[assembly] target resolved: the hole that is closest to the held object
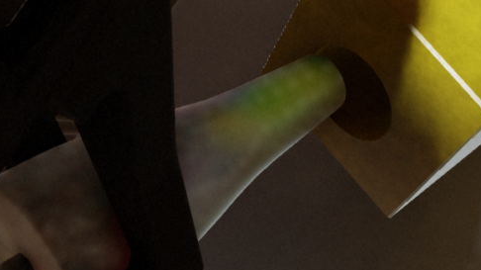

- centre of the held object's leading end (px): [324, 81]
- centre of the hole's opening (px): [350, 94]
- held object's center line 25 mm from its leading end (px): [230, 139]
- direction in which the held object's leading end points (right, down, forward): [0.73, -0.49, 0.48]
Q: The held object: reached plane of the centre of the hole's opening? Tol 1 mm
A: yes
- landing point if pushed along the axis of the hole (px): [325, 79]
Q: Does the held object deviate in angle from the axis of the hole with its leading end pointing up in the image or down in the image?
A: down
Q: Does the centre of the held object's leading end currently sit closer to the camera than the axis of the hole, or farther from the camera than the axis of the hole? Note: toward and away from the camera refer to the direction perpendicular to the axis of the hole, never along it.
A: farther
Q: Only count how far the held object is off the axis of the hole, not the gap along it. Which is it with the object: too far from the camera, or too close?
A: Too far from the camera, 4.0 mm.
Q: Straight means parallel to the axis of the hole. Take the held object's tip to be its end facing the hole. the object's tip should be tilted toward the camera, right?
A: yes
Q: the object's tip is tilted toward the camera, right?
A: no
